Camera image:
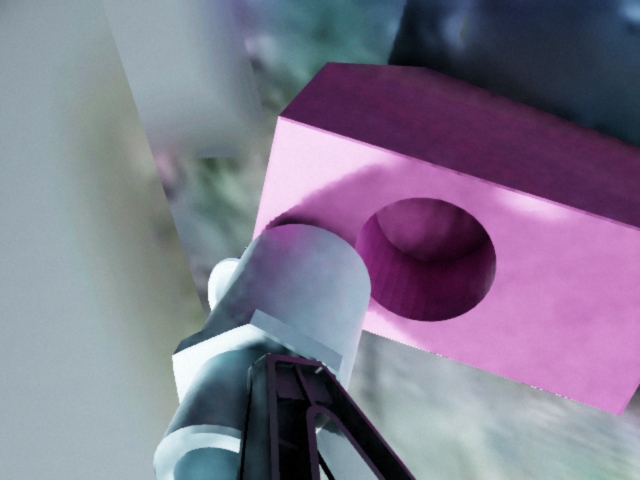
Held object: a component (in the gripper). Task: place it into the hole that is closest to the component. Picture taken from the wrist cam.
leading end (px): [304, 281]
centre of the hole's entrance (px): [423, 262]
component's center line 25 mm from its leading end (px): [278, 348]
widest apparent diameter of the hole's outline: 143 px
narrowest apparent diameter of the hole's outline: 123 px
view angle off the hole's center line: 30 degrees
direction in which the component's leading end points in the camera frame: [0.20, -0.50, 0.84]
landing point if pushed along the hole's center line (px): [309, 271]
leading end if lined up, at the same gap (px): [421, 272]
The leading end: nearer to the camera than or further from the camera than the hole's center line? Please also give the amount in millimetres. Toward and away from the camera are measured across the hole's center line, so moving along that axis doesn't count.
further, 13.3 mm
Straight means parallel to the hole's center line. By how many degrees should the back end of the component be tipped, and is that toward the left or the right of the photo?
3°, toward the left.
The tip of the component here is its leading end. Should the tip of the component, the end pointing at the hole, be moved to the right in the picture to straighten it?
Yes
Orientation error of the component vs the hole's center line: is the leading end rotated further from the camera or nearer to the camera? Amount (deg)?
nearer, 2 degrees
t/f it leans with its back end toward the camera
false
